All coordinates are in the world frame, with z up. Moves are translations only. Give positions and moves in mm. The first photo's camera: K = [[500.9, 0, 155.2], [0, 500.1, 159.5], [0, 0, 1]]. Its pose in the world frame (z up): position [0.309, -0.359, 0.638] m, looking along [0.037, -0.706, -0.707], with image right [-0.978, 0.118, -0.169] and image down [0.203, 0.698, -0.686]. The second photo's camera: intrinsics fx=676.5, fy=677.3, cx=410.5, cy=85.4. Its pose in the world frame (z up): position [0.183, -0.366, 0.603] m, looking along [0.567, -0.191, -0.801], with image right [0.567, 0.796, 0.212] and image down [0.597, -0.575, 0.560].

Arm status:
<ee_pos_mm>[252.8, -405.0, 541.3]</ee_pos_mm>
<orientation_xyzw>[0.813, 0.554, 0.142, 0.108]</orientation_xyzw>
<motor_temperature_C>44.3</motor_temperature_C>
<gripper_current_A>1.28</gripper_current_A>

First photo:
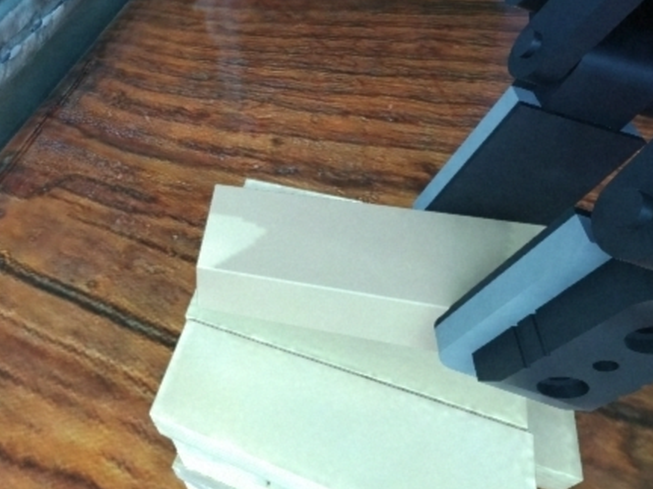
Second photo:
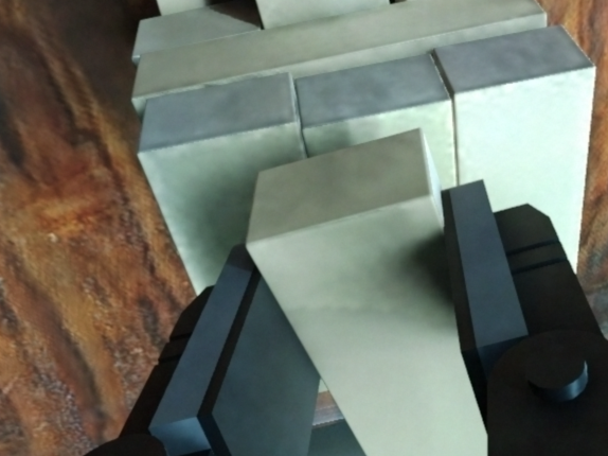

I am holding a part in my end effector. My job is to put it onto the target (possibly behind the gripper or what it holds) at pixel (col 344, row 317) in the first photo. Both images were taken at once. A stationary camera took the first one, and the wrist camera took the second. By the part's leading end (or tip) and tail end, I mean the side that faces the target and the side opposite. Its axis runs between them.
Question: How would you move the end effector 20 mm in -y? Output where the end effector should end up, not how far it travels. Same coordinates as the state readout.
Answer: [252.8, -425.0, 541.3]
